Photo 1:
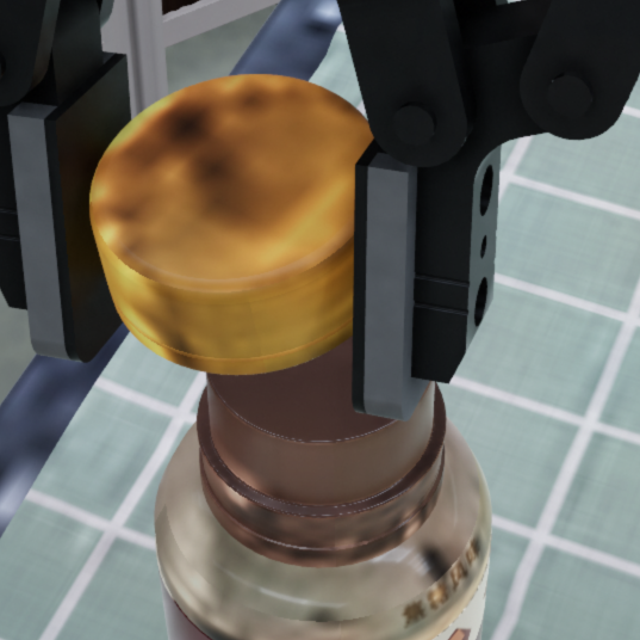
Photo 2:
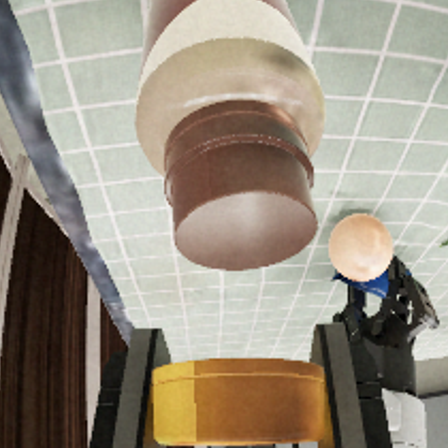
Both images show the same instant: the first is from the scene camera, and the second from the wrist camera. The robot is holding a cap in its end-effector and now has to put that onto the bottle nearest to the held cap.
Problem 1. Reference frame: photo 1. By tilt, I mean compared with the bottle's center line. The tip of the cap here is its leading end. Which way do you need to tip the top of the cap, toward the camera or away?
away

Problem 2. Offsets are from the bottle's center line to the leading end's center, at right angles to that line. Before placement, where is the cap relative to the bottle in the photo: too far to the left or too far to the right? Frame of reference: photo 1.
It's too far to the left.

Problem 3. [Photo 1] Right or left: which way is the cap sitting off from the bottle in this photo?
left

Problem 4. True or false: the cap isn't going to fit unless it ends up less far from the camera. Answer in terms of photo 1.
False

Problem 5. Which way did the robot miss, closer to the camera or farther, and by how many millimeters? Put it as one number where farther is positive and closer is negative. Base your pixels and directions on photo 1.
-8.8 mm

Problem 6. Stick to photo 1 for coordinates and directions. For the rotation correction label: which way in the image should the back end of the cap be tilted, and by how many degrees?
Right, 7°
